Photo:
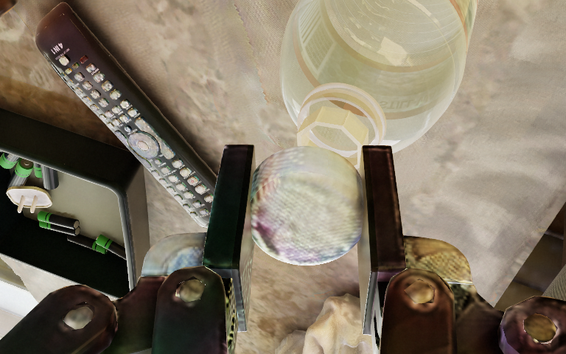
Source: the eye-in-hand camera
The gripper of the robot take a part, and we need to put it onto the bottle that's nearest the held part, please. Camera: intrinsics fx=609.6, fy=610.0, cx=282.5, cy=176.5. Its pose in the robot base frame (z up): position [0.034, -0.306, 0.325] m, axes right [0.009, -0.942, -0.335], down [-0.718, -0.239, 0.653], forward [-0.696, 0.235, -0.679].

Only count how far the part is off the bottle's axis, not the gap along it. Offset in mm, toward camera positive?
20.8 mm
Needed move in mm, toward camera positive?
-20.8 mm
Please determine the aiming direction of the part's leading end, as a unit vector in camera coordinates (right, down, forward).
[0.04, -0.57, 0.82]
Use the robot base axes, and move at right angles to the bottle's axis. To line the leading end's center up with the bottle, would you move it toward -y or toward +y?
+y
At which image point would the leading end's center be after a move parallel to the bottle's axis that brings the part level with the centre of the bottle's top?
(350, 98)
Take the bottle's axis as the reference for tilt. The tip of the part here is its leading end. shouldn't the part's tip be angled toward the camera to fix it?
yes
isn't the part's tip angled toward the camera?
no
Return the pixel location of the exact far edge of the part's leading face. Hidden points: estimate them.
(290, 237)
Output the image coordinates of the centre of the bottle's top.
(329, 150)
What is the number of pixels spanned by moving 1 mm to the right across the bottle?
3.3
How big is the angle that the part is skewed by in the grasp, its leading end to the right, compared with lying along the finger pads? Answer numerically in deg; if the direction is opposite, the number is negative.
0
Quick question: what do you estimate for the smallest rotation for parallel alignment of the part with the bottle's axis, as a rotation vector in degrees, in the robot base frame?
[-17, -10, 0]
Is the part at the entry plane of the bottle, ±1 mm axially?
No
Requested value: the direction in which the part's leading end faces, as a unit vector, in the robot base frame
[-0.17, 0.29, -0.94]
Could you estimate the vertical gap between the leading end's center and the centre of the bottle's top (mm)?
39.1
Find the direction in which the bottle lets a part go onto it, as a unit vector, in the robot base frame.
[0.00, 0.00, -1.00]
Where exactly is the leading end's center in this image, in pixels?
(306, 194)
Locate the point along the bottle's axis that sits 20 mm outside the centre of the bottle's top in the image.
(308, 195)
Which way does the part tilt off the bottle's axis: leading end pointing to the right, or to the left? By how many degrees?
14 degrees left
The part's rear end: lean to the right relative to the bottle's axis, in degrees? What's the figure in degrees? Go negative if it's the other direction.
+14
